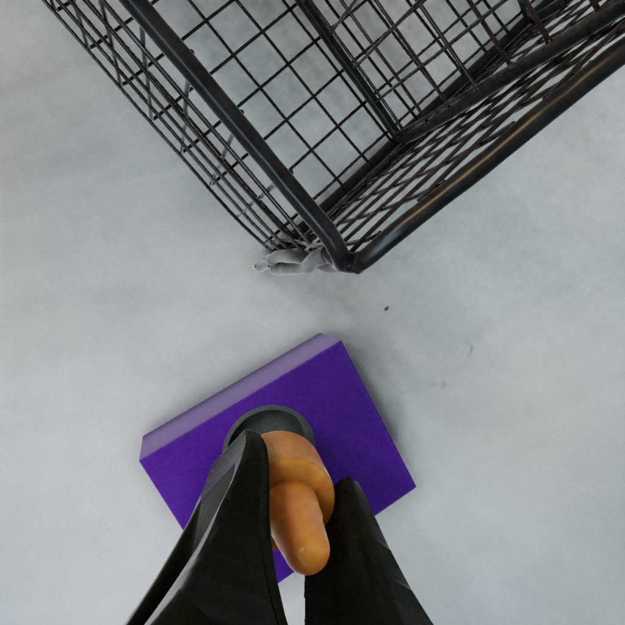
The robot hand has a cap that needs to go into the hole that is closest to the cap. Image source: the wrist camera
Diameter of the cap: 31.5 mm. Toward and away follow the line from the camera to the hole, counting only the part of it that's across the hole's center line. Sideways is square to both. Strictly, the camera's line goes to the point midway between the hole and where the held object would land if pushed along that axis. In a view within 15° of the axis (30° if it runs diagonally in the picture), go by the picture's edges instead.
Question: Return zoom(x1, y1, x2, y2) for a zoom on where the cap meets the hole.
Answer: zoom(90, 365, 350, 625)
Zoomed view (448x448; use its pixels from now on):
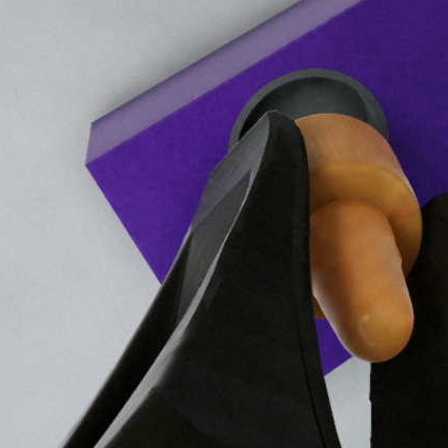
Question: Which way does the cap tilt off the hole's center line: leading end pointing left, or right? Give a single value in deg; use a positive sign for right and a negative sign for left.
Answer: 3
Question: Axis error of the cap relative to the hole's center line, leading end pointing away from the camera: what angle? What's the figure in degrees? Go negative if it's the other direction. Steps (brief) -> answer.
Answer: If it were straight, the cap would be seen about 25° from end-on
It's seen about 30° from end-on
Its tail end leans 30 - 25 = 5° farther from the camera, so its leading end points closer to the camera
So: -5
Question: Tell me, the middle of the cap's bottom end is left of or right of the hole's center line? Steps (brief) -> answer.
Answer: Leading end at (320, 188), hole at (310, 149)
Gap along the axis ≈ 20.9 mm
Pushed straight in, it lands at (300, 152)
Its miss has a component of 10.5 px left
Scale that way ≈ 4.7 px/mm
Offset = 10.5 / 4.7 = 2.2 mm
So: Left
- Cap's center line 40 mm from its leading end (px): (373, 315)
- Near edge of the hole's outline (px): (276, 88)
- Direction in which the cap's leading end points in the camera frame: [-0.27, -0.17, 0.95]
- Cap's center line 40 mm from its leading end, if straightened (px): (374, 289)
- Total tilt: 6 deg
